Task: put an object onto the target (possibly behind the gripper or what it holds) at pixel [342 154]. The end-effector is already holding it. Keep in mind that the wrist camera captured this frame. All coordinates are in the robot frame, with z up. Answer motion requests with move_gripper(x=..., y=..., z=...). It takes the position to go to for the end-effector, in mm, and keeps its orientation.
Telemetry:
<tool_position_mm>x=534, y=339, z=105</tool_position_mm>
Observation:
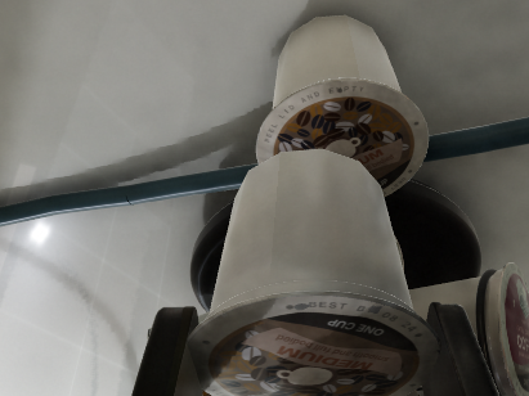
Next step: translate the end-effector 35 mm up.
move_gripper(x=534, y=339, z=140)
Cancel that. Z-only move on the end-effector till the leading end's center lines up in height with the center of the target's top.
move_gripper(x=534, y=339, z=81)
